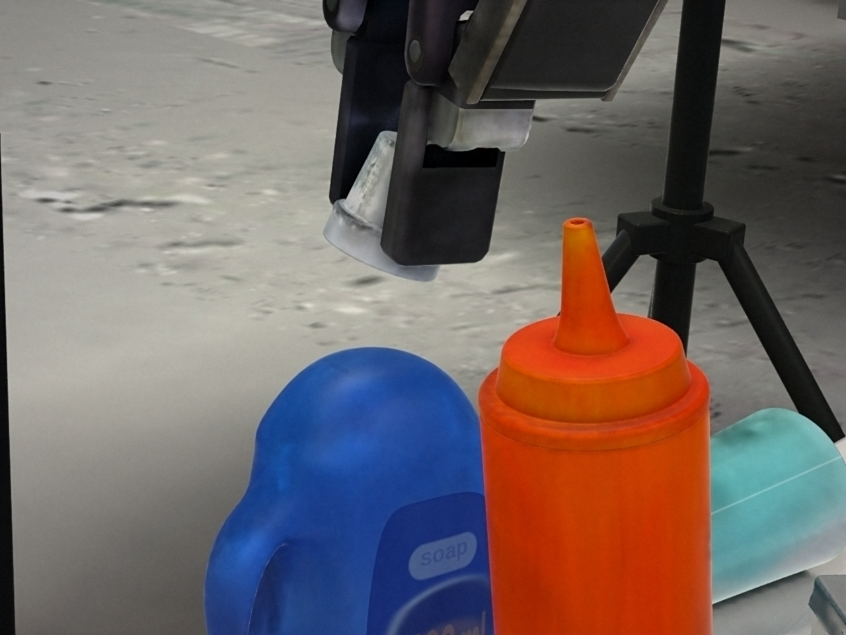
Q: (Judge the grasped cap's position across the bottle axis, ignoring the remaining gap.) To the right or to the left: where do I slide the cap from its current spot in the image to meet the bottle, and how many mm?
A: To the left, 1.6 mm

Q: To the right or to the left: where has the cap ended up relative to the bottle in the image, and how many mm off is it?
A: To the right, 1.6 mm

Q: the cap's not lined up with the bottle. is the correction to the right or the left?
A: to the left

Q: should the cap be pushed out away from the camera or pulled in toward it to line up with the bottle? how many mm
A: pushed out away from the camera, 3.7 mm

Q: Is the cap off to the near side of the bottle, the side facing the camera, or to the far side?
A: near

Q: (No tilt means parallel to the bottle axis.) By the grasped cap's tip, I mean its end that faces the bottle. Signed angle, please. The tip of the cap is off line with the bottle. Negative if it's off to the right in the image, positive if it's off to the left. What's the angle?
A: 19.3°

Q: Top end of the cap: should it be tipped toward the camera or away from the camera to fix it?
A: toward

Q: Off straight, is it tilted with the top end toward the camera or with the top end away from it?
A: Top away
